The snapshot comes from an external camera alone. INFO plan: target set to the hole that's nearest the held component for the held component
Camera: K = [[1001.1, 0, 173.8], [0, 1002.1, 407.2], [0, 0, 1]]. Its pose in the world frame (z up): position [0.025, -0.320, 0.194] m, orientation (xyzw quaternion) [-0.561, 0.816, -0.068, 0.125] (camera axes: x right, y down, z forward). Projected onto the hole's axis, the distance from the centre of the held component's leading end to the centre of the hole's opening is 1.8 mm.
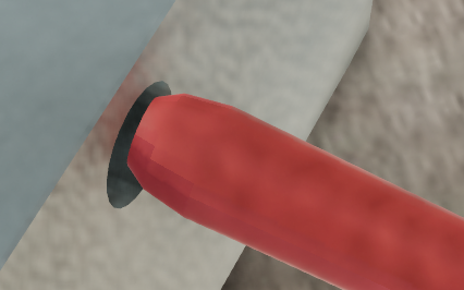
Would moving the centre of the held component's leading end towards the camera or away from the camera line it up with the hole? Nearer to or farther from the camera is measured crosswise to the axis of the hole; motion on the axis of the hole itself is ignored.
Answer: away
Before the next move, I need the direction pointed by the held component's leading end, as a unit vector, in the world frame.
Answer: [0.71, 0.67, 0.20]
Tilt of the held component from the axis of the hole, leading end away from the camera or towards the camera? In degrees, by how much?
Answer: 11.1 degrees towards
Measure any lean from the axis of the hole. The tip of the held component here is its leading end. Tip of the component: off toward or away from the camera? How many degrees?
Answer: Toward, 11.1°
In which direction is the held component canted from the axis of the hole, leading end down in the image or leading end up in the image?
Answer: up
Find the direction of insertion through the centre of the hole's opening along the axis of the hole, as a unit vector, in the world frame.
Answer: [0.74, 0.67, 0.00]
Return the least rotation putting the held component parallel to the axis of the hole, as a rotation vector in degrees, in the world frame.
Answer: [-8, 9, -1]
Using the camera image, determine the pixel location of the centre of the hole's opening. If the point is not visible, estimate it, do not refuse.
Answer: (140, 146)
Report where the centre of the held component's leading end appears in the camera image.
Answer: (142, 130)
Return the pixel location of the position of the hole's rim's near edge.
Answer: (116, 136)
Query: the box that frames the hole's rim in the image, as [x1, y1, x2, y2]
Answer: [106, 80, 172, 208]
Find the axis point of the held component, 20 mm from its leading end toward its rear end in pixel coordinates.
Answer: (284, 200)
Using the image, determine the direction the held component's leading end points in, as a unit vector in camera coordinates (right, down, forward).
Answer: [-0.89, -0.45, 0.03]
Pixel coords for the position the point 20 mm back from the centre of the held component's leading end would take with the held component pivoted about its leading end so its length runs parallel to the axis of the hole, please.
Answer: (285, 190)
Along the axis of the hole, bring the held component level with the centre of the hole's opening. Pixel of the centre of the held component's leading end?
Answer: (129, 125)
